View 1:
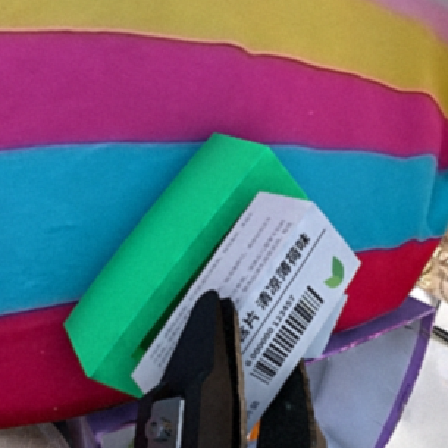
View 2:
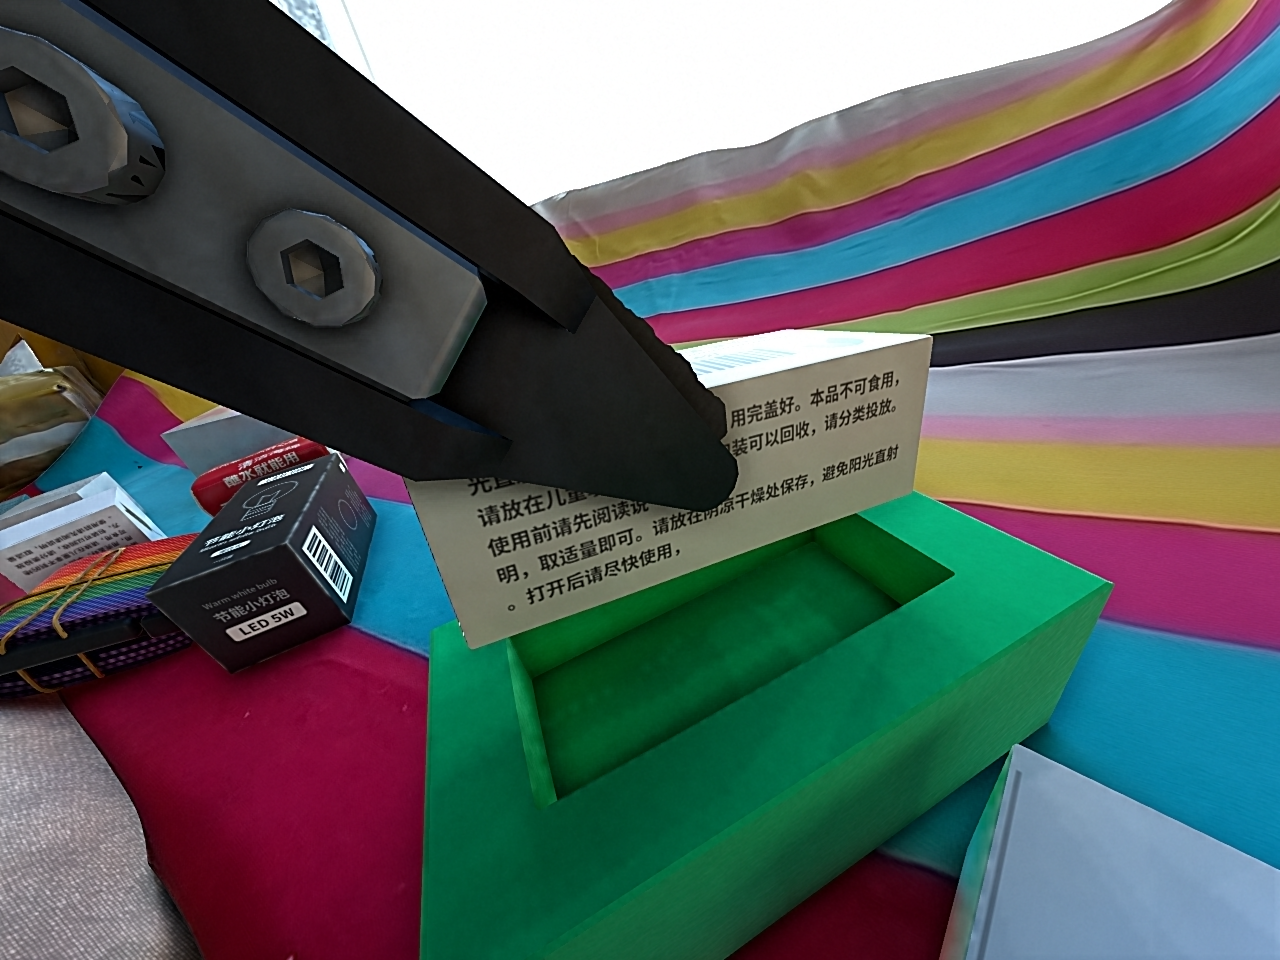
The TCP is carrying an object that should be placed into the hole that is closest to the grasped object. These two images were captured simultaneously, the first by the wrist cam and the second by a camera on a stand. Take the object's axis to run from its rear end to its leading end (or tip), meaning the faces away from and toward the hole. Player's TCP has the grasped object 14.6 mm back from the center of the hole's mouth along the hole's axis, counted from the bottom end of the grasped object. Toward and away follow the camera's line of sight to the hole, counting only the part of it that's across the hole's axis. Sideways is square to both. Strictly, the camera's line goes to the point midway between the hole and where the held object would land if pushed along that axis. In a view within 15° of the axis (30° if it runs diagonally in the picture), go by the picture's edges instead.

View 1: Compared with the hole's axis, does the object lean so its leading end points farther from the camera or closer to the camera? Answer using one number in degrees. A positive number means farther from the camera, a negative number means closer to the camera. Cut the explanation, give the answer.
+5.5
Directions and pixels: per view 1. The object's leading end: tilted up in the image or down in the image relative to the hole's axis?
Down
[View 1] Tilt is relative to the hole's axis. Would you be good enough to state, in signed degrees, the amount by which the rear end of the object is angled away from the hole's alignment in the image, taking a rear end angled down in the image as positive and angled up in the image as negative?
-6.1°
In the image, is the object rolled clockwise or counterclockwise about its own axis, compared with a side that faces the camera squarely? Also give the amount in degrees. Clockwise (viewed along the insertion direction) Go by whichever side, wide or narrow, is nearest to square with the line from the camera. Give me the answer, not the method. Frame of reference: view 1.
Clockwise, 4.4°
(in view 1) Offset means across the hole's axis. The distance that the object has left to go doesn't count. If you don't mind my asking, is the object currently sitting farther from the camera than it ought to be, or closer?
closer
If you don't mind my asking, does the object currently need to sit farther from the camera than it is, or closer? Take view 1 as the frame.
farther
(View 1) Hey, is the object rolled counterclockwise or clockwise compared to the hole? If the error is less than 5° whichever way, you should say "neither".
neither
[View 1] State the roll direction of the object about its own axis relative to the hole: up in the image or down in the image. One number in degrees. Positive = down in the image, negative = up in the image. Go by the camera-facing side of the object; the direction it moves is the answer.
-0.8
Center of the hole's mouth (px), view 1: (220, 297)
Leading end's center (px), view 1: (226, 305)
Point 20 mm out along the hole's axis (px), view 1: (250, 322)
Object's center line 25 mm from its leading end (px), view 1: (272, 333)
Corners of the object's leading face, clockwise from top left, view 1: (258, 190), (308, 245), (199, 408), (129, 375)
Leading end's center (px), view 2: (678, 516)
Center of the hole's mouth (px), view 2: (714, 603)
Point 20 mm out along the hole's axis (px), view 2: (699, 515)
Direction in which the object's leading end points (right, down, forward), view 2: [0.14, 0.91, 0.40]
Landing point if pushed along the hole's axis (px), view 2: (690, 575)
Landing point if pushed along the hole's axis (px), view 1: (205, 287)
